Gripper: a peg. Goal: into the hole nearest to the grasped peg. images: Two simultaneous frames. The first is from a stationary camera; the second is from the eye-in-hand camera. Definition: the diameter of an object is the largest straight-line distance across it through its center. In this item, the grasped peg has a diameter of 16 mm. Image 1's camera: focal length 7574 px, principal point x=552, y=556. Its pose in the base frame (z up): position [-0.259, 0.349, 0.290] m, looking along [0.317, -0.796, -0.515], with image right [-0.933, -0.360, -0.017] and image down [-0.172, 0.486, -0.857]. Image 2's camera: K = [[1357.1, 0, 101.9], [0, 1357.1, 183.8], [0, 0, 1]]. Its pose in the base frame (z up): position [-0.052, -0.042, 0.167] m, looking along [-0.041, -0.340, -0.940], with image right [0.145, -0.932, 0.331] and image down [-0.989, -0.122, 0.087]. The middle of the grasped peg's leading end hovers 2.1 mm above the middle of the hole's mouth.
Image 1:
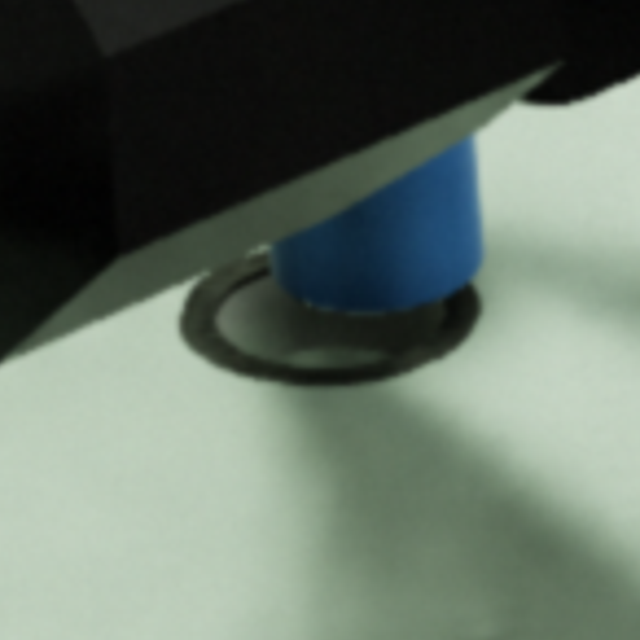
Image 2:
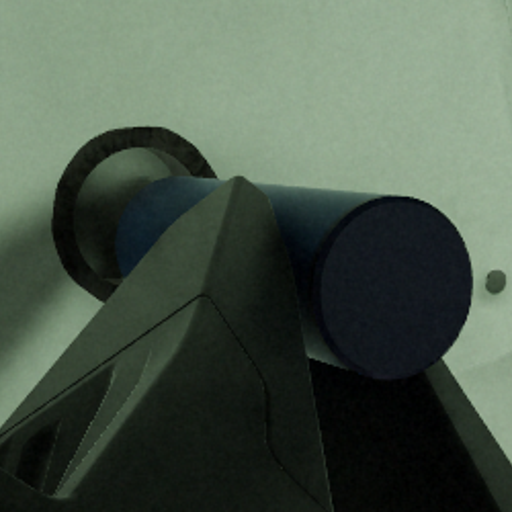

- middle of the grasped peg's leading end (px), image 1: x=378, y=266
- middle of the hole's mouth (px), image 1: x=330, y=311
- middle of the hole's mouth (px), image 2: x=140, y=218
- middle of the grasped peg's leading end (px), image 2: x=176, y=242
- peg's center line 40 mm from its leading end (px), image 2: x=343, y=277
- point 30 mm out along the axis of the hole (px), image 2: x=248, y=251
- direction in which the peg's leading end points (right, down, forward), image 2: [-0.33, -0.04, 0.94]
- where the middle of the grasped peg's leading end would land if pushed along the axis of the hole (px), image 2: x=169, y=239
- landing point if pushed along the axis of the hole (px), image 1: x=379, y=290
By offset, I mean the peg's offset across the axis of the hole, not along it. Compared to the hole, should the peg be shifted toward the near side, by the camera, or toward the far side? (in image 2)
Toward the near side, 4.5 mm.
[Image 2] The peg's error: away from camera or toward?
Away from the camera.
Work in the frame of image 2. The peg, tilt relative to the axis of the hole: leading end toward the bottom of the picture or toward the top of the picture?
down
